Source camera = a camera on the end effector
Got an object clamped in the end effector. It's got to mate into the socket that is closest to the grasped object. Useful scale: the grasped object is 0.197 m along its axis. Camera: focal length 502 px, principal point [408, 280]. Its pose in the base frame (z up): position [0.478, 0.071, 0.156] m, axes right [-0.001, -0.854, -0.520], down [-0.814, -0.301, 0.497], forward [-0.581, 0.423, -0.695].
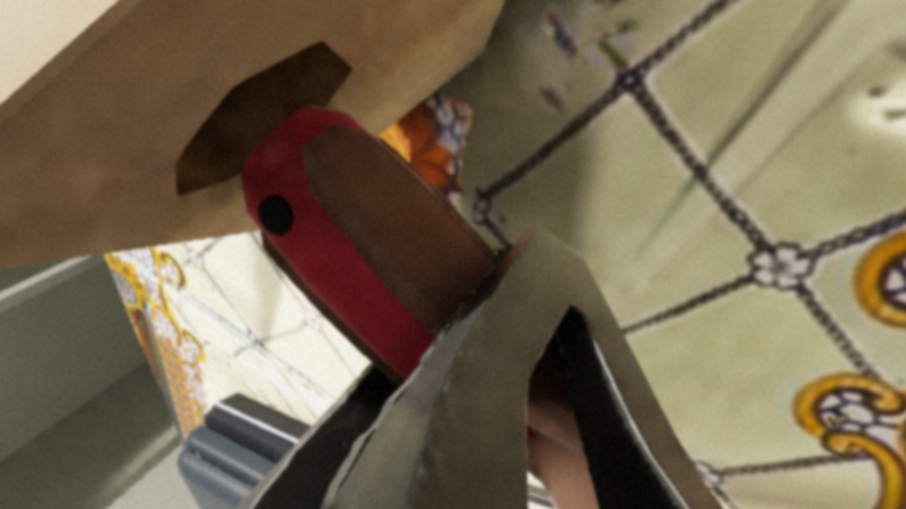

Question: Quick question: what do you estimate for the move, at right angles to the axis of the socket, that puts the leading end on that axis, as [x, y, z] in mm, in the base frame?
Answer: [2.7, -2.6, 3.5]
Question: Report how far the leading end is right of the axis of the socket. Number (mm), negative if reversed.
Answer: 0.0
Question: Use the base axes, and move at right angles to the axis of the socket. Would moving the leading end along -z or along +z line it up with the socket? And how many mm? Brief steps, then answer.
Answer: Move right ≈ 0.0 mm, along [0.48, -0.47, -0.74]
Move farther from the camera ≈ -5.1 mm, along [-0.53, 0.52, -0.67]
z: 0.0 × -0.74 + -5.1 × -0.67 = 3.4 mm
Final answer: +z, 3.4 mm
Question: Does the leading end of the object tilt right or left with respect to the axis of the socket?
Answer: Left
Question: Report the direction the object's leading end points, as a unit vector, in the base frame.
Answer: [0.63, 0.77, 0.06]
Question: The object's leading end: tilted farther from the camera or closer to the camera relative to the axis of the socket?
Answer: Farther
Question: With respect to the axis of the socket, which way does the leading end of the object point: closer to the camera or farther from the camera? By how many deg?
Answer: Farther, 2°
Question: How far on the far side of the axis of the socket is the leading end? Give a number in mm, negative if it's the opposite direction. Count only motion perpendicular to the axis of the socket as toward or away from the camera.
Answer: 5.1
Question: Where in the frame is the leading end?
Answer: [277, 141]
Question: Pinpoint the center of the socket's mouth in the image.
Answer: [263, 124]
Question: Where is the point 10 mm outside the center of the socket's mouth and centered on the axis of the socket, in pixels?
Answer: [303, 175]
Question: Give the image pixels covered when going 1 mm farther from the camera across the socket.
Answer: 2.0
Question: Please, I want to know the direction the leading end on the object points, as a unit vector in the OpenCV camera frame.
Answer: [-0.69, -0.72, -0.08]
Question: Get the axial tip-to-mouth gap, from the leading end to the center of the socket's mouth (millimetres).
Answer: 2.0 mm
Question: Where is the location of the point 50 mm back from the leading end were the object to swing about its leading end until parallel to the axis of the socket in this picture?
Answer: [456, 369]
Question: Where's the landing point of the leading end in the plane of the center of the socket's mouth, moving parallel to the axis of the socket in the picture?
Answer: [269, 131]
